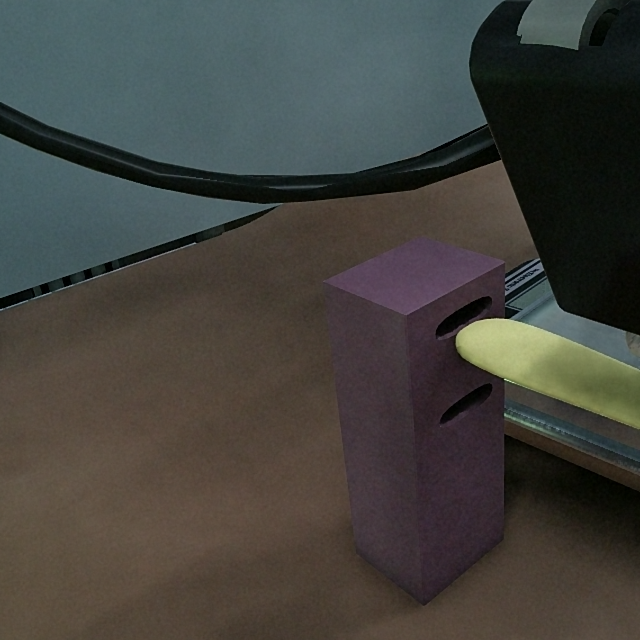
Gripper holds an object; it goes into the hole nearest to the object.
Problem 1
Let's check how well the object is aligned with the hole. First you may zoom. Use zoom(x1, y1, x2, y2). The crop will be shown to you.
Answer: zoom(360, 200, 640, 480)
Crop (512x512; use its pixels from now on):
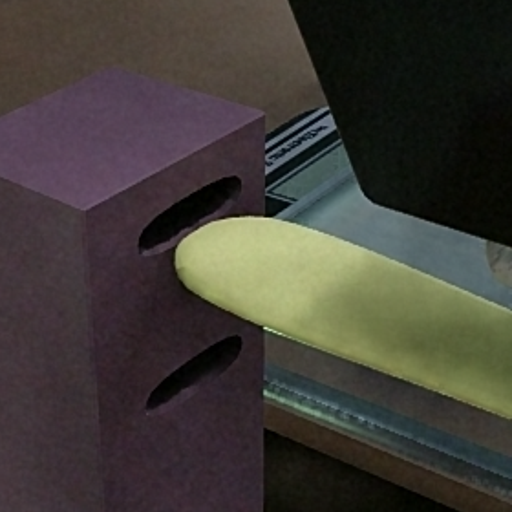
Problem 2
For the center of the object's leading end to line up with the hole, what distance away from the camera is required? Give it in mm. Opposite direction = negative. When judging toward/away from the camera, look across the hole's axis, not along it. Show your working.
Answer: Leading end at [191, 237], hole at [191, 215]
Gap along the axis ≈ 0.1 mm
Pushed straight in, it lands at [191, 236]
Its miss has a component of 7.8 px farther from the camera
Scale that way ≈ 3.8 px/mm
Offset = 7.8 / 3.8 = 2.1 mm
So: -2.1
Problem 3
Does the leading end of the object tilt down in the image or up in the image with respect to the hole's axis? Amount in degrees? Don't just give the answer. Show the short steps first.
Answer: Leading end at [191, 237]
50 mm back along its center line: [494, 359]
If it were straight, that would be at [495, 357]
The difference has a component of 2.6 px down in the image
At about 7.83 px/mm, that's 2.6 / 7.83 = 0.3 mm
Its rear end leans asin(0.3 / 50) = 0° that way
So: 0 deg
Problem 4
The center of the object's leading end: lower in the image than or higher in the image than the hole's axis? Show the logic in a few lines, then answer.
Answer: Leading end at [191, 237], hole at [191, 215]
Gap along the axis ≈ 0.1 mm
Pushed straight in, it lands at [191, 236]
Its miss has a component of 20.4 px down in the image
Scale that way ≈ 6.52 px/mm
Offset = 20.4 / 6.52 = 3.1 mm
So: Lower
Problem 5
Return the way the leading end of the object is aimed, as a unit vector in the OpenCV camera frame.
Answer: [-0.64, -0.30, 0.71]
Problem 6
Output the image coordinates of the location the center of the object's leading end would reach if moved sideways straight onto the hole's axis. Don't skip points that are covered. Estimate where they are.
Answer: [191, 215]
